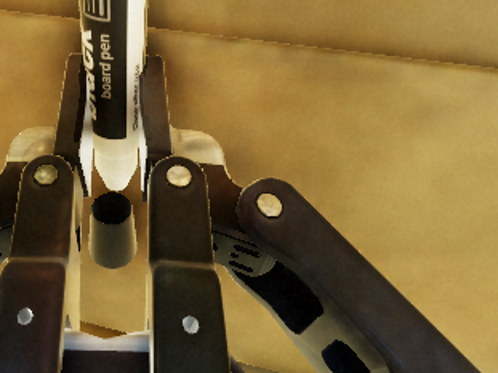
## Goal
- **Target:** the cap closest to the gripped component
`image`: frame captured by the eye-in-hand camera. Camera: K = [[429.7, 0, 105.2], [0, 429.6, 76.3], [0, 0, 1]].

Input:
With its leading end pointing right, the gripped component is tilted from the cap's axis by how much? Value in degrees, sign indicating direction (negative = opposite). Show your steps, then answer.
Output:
Leading end at (116,181)
50 mm back along its center line: (114,64)
If it were straight, that would be at (114,61)
The difference has a component of 0.4 px right
At about 3.46 px/mm, that's 0.4 / 3.46 = 0.1 mm
Its back end leans asin(0.1 / 50) = 0° that way
Answer: 0

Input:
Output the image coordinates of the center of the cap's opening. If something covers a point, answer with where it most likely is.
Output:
(111,208)

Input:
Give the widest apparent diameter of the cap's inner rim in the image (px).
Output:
40 px

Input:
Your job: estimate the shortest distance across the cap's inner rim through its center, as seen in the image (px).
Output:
32 px

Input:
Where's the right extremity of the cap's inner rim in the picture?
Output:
(131,208)

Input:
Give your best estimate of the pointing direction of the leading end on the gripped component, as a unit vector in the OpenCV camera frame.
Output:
[0.03, 0.82, 0.58]

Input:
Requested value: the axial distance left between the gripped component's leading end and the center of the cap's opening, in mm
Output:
12.8 mm

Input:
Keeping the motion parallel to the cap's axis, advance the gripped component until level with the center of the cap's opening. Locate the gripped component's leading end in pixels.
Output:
(117,206)
